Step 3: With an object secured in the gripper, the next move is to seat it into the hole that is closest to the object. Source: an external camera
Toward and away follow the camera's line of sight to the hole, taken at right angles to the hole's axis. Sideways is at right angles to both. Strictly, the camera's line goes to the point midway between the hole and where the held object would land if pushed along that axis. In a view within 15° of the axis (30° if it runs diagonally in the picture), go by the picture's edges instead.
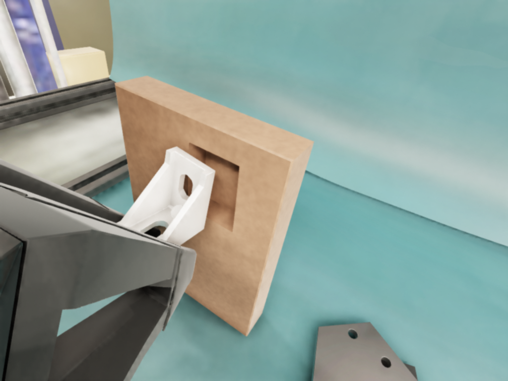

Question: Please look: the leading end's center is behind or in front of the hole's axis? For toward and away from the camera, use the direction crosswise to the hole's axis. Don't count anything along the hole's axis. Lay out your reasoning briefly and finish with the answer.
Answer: Leading end at [190, 189], hole at [211, 189]
Gap along the axis ≈ 3.1 mm
Pushed straight in, it lands at [195, 185]
Its miss has a component of 10.2 px away from the viewer
Scale that way ≈ 1.64 px/mm
Offset = 10.2 / 1.64 = 6.2 mm
Answer: Behind
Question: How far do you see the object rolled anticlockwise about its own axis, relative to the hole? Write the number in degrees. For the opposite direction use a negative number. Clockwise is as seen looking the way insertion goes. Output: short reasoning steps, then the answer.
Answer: Across its leading end, its midline runs from [171, 176] to [210, 202]
Matched to the hole, that would run from [171, 178] to [210, 200]
So it's rolled about 5° clockwise
Answer: -5
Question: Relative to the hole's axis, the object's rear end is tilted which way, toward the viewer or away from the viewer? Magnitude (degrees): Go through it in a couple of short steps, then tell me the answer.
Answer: If it were straight, the object would be seen about 54° from end-on
It's seen about 51° from end-on
Its rear end leans 54 - 51 = 3° toward the viewer, so its leading end points away from the viewer
Answer: 3 degrees toward
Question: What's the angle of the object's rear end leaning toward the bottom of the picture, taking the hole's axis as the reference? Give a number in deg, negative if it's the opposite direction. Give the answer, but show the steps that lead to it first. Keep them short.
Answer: Leading end at [190, 189]
20 mm back along its center line: [146, 211]
If it were straight, that would be at [148, 217]
The difference has a component of 5.1 px toward the top of the picture
At about 3.11 px/mm, that's 5.1 / 3.11 = 1.6 mm
Its rear end leans asin(1.6 / 20) = 5° that way, so its leading end points toward the bottom of the picture
Answer: -5
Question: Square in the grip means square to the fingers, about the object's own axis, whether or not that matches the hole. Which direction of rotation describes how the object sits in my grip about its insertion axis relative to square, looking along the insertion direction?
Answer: Clockwise
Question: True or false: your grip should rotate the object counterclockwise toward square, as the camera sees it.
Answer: True
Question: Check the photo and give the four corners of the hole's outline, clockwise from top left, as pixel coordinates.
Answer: [187, 141], [241, 166], [232, 232], [187, 206]
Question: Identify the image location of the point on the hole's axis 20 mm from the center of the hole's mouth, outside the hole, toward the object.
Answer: [171, 218]
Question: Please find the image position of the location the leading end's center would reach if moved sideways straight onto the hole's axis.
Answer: [205, 193]
